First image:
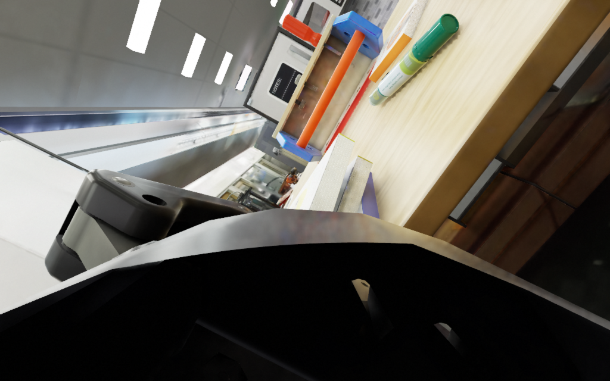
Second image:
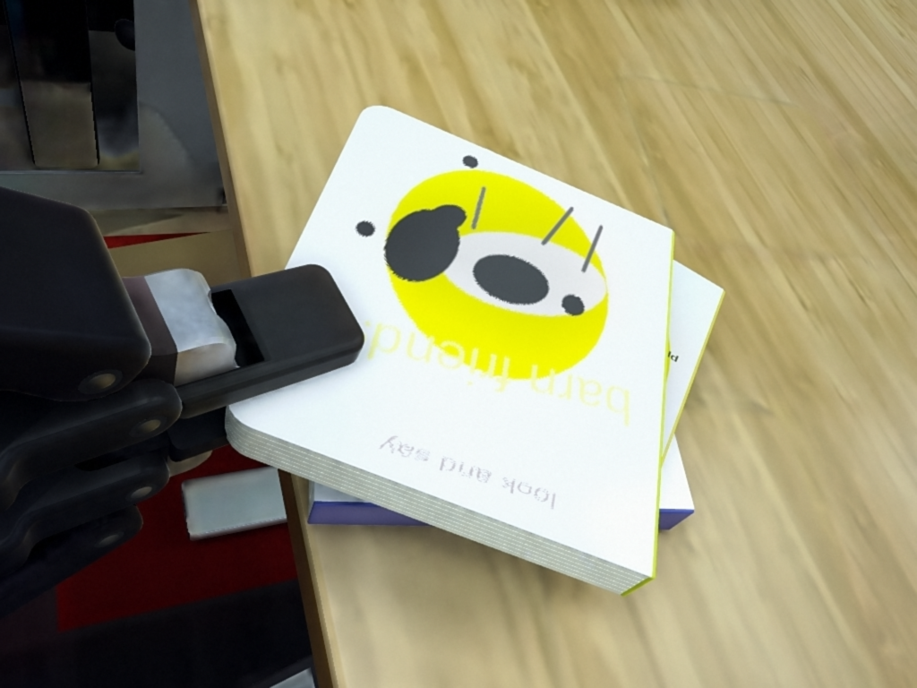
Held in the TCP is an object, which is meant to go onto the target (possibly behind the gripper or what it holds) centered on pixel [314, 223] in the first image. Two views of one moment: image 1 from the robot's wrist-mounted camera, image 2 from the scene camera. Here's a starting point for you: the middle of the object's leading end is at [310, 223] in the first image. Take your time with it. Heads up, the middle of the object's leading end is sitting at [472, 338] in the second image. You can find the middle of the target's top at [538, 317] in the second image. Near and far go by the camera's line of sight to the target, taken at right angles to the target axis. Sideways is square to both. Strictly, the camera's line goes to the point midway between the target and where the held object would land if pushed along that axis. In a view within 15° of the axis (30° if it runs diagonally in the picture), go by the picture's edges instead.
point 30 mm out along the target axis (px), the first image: [282, 207]
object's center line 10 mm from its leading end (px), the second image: [486, 315]
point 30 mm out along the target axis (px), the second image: [585, 245]
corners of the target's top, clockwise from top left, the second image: [473, 137], [728, 290], [628, 566], [287, 354]
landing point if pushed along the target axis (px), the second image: [462, 356]
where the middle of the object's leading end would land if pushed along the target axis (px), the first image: [320, 228]

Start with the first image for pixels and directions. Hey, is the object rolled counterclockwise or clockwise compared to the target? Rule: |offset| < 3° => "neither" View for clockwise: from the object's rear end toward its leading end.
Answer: counterclockwise

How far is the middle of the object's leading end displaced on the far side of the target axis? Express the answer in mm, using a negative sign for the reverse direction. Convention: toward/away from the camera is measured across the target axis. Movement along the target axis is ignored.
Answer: -27.0

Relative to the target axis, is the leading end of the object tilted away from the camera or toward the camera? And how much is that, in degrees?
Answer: toward, 1°

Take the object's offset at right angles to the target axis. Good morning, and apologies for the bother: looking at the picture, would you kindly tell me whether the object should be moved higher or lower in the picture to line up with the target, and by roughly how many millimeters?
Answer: Higher, by 1.2 mm

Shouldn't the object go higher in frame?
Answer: Yes
